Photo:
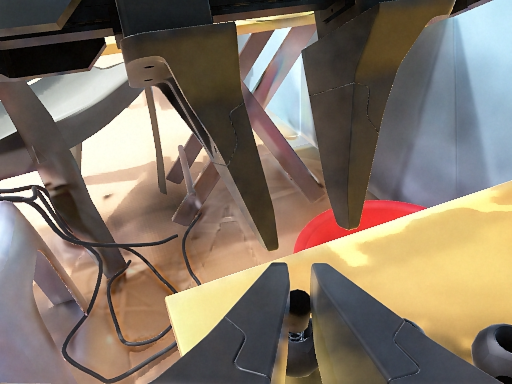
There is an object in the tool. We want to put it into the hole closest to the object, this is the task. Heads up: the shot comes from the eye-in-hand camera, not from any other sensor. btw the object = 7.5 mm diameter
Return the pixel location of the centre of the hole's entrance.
(295, 328)
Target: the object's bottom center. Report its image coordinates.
(295, 320)
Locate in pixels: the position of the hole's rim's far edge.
(294, 315)
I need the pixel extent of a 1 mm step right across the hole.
3.5
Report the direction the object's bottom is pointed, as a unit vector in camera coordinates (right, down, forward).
[0.01, 0.62, 0.78]
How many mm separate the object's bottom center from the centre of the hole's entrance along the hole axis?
3.0 mm
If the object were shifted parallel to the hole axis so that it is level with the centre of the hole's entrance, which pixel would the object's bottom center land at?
(295, 327)
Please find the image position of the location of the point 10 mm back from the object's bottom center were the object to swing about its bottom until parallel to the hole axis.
(294, 295)
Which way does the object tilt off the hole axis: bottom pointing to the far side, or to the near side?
Far side
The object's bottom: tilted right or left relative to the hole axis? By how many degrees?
5° left
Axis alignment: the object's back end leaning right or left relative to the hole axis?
Right
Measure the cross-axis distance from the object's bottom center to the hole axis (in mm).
0.2
